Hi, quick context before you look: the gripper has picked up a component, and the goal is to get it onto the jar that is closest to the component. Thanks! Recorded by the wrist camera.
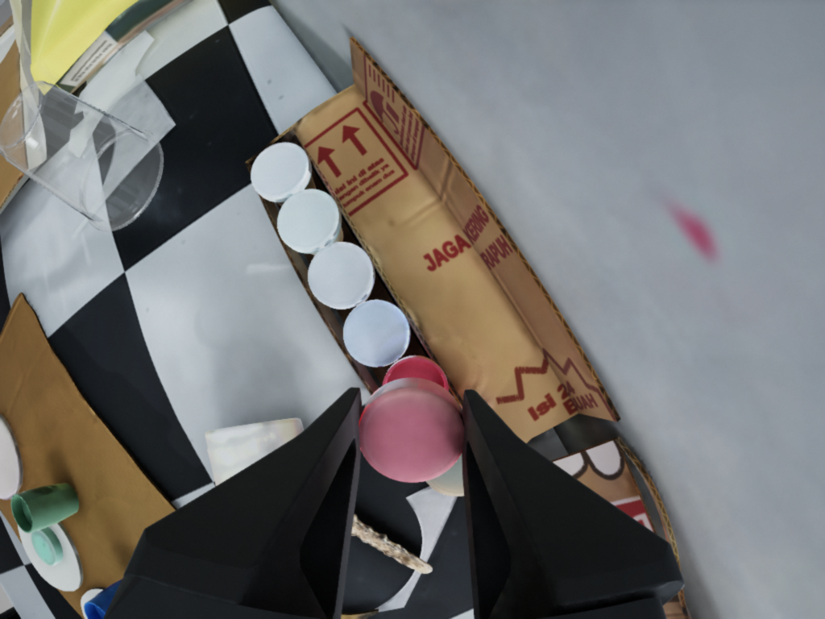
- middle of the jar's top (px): [415, 390]
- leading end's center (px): [412, 425]
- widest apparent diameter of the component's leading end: 101 px
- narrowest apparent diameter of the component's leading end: 91 px
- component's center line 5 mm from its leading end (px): [411, 432]
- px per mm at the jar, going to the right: 2.7
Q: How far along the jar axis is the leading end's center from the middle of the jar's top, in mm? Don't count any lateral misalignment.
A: Can't tell exactly when looking along the axis: about 28 to 44 mm. A side view would help.
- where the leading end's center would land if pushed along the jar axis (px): [413, 410]
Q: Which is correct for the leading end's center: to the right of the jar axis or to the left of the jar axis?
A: left
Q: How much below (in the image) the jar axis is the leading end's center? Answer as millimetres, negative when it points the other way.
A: 7.4
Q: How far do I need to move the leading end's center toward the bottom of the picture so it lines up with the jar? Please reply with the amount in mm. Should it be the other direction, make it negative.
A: -7.4
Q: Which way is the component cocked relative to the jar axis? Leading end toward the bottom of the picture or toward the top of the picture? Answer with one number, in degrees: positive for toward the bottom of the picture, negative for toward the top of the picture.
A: -14
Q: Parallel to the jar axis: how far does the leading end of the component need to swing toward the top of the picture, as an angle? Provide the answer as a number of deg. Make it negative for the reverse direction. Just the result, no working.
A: -14
